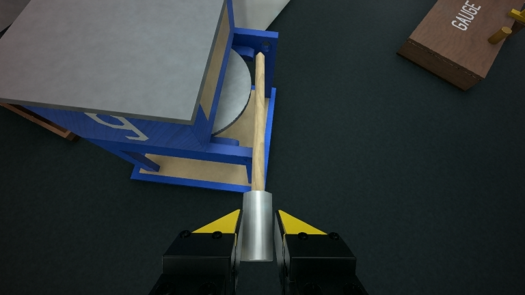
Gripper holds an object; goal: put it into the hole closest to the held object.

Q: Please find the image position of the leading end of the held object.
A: [260, 53]

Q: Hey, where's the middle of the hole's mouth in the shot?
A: [265, 46]

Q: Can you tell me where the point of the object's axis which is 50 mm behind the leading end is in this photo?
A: [259, 91]

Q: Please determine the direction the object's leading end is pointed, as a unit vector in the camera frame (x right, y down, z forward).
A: [0.01, -0.86, 0.51]

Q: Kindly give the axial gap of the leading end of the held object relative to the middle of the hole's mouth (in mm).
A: 12.2 mm

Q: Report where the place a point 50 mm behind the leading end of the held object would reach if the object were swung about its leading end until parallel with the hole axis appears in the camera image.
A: [253, 97]

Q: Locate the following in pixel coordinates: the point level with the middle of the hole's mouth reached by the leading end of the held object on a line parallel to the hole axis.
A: [261, 44]

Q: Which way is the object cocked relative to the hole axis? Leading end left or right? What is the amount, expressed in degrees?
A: Left, 5°

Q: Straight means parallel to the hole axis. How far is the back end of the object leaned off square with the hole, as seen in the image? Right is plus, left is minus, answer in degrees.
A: 5°

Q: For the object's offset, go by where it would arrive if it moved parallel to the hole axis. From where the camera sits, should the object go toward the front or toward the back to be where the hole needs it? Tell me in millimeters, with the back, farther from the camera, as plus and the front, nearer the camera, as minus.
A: +2.0 mm

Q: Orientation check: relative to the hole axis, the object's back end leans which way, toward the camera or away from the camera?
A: Toward

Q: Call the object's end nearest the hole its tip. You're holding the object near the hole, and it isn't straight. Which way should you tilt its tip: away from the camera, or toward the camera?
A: toward

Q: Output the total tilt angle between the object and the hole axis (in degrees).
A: 12°
